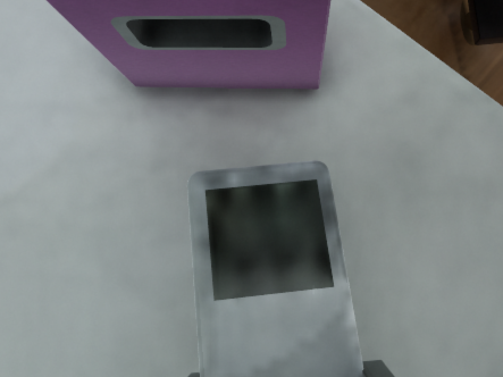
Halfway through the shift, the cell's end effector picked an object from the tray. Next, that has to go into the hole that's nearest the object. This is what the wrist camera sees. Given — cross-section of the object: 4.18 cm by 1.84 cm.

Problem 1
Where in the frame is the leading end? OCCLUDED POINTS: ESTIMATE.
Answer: [255, 169]
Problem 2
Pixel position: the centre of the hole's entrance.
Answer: [201, 34]
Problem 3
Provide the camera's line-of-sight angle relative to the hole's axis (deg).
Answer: 67 deg
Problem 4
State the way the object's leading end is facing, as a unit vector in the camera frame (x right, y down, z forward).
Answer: [-0.10, -0.93, 0.36]
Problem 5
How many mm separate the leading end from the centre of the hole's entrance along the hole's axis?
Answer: 44.2 mm
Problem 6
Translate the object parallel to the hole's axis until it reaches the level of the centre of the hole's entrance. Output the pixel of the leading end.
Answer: [260, 34]
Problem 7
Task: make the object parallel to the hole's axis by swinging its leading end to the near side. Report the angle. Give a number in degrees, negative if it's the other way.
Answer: 2
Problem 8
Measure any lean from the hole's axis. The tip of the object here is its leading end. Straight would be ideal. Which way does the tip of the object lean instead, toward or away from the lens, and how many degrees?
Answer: Away from the lens, 2°
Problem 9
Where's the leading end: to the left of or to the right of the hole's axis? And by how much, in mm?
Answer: Right, 19.9 mm
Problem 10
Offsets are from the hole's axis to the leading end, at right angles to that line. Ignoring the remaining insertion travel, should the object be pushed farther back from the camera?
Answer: Yes.
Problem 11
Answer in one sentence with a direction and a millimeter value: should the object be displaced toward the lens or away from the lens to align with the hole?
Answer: It should be displaced 2.8 mm away from the lens.
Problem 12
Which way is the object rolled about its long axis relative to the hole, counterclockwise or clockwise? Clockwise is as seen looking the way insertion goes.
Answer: Clockwise
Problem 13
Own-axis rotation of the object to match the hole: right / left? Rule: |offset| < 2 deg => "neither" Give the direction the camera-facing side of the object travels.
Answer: Left
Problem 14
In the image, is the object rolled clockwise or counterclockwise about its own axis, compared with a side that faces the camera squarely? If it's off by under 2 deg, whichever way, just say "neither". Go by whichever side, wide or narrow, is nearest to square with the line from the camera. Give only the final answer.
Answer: Clockwise
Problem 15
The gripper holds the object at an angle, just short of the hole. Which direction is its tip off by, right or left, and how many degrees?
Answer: Left, 9 degrees
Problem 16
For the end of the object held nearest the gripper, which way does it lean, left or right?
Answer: right
